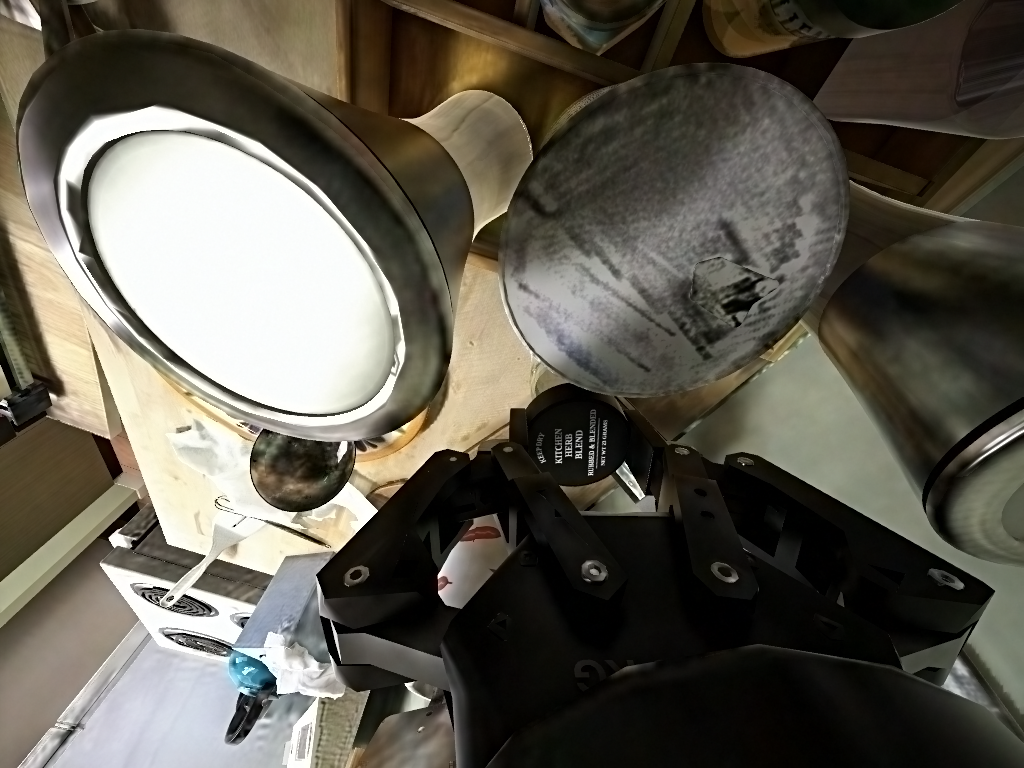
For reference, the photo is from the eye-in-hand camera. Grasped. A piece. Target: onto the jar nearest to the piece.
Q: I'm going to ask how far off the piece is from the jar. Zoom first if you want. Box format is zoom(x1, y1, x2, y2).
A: zoom(450, 290, 640, 480)
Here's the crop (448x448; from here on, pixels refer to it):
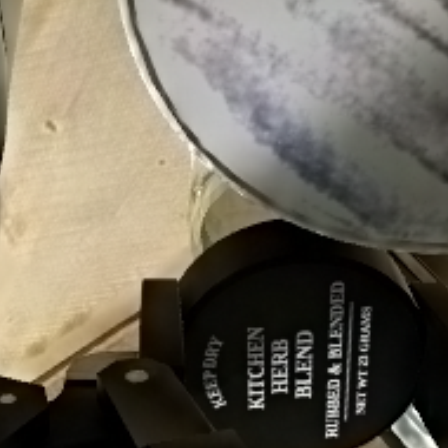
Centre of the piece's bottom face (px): (287,325)
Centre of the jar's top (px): (286,243)
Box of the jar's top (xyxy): [190, 163, 386, 312]
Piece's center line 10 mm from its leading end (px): (295,354)
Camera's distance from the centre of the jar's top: 19.2 cm
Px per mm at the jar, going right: 4.5
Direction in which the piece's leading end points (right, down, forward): [0.00, -0.46, 0.89]
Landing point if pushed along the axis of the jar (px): (285,242)
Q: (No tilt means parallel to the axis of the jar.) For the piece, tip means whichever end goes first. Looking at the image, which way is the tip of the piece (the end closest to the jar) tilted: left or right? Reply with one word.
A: left
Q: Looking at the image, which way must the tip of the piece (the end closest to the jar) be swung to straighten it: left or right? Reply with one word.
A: right
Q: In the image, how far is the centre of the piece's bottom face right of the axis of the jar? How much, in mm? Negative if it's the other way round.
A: -0.2
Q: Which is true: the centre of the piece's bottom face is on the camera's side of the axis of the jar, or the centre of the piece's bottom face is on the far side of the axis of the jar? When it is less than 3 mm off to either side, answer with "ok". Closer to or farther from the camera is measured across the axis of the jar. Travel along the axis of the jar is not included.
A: ok
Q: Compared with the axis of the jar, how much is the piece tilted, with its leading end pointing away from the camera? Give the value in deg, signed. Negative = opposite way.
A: 11
